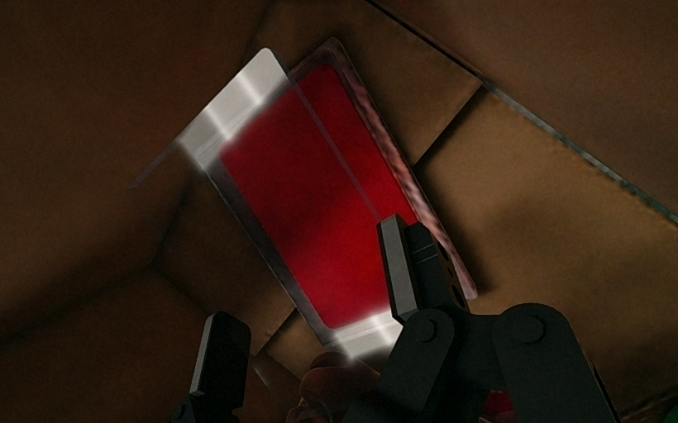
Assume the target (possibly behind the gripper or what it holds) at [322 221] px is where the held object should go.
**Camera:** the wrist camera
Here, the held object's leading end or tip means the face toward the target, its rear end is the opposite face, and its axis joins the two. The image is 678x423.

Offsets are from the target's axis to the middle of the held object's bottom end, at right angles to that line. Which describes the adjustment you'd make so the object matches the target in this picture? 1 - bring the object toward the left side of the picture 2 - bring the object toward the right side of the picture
2
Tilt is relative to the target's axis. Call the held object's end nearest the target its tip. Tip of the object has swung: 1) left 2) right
2
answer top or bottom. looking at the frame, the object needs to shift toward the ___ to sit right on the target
top
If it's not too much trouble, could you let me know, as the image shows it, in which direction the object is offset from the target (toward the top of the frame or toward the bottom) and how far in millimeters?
Toward the bottom of the frame, 10.3 mm
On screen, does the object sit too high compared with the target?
No
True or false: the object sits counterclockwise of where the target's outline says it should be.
True.
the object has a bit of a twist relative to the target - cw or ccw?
ccw
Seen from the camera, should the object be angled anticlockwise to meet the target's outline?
No
